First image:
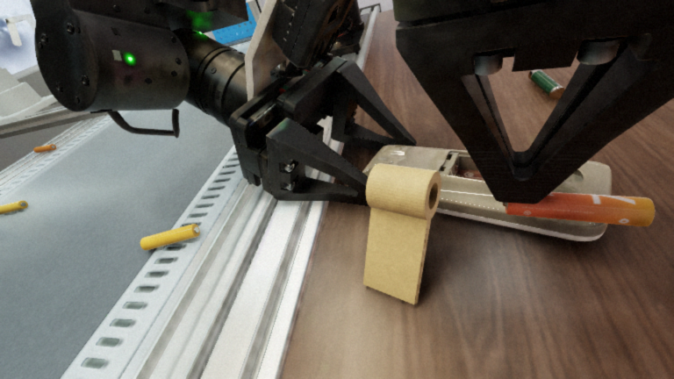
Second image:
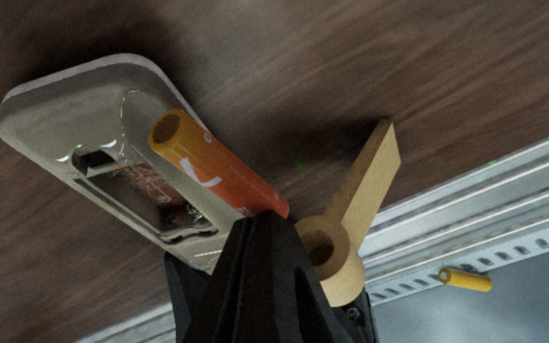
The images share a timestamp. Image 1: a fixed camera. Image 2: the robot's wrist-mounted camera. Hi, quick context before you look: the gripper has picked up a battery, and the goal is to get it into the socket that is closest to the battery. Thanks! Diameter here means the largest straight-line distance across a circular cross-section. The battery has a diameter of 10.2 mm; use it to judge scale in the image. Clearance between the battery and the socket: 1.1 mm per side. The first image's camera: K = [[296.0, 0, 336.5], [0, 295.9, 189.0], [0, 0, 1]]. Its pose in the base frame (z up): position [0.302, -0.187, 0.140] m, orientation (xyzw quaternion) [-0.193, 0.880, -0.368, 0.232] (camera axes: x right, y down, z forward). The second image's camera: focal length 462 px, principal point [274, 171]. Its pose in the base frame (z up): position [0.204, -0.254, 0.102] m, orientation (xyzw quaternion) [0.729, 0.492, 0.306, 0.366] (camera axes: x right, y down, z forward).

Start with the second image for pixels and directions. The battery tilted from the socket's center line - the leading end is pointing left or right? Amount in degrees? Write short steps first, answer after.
Leading end at [275, 215]
30 mm back along its center line: [208, 162]
If it were straight, that would be at [231, 158]
The difference has a component of 25.1 px left
At about 4.15 px/mm, that's 25.1 / 4.15 = 6.0 mm
Its rear end leans asin(6.0 / 30) = 12° that way, so its leading end points right
Final answer: 12° right
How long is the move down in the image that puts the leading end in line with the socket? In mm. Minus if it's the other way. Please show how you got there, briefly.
Leading end at [275, 215], socket at [314, 247]
Gap along the axis ≈ 27.4 mm
Pushed straight in, it lands at [303, 250]
Its miss has a component of 1.8 px down in the image
Scale that way ≈ 2.94 px/mm
Offset = 1.8 / 2.94 = 0.6 mm
Final answer: -0.6
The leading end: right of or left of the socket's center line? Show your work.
Leading end at [275, 215], socket at [314, 247]
Gap along the axis ≈ 27.4 mm
Pushed straight in, it lands at [303, 250]
Its miss has a component of 11.1 px left
Scale that way ≈ 3.04 px/mm
Offset = 11.1 / 3.04 = 3.7 mm
Final answer: left
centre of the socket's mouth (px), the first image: [433, 196]
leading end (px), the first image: [503, 201]
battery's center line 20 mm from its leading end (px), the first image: [562, 206]
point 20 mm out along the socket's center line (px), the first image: [481, 204]
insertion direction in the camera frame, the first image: [-0.82, -0.17, 0.55]
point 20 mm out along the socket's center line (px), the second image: [296, 222]
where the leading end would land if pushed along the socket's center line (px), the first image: [435, 190]
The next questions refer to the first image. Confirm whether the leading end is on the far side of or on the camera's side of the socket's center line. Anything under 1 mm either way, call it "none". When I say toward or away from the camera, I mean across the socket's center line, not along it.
far side
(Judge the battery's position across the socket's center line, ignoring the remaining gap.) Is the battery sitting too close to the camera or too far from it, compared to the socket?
Too far
